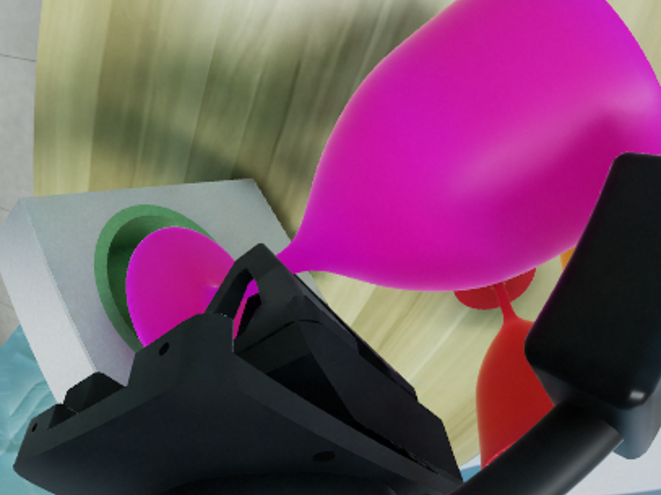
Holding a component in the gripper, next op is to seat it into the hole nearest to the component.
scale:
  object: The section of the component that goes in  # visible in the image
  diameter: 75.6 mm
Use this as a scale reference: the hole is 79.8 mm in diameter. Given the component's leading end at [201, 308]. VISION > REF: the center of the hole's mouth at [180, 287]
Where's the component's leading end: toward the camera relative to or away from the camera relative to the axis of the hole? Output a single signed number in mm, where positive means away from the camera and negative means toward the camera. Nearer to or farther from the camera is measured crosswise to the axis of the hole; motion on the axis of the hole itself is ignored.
-15.7
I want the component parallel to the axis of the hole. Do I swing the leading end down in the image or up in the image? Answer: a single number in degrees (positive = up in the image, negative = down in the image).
-3
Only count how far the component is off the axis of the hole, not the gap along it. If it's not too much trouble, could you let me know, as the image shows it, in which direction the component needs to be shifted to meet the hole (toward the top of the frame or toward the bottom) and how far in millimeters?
Toward the top of the frame, 13.0 mm
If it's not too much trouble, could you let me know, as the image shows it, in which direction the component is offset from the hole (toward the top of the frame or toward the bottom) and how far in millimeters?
Toward the bottom of the frame, 13.0 mm
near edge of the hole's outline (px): [123, 320]
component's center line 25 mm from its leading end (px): [243, 286]
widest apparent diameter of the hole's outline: 168 px
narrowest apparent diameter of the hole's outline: 114 px
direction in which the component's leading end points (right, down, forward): [-0.71, 0.51, 0.48]
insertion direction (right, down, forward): [-0.69, 0.55, 0.47]
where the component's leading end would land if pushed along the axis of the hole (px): [176, 323]
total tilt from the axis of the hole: 3°
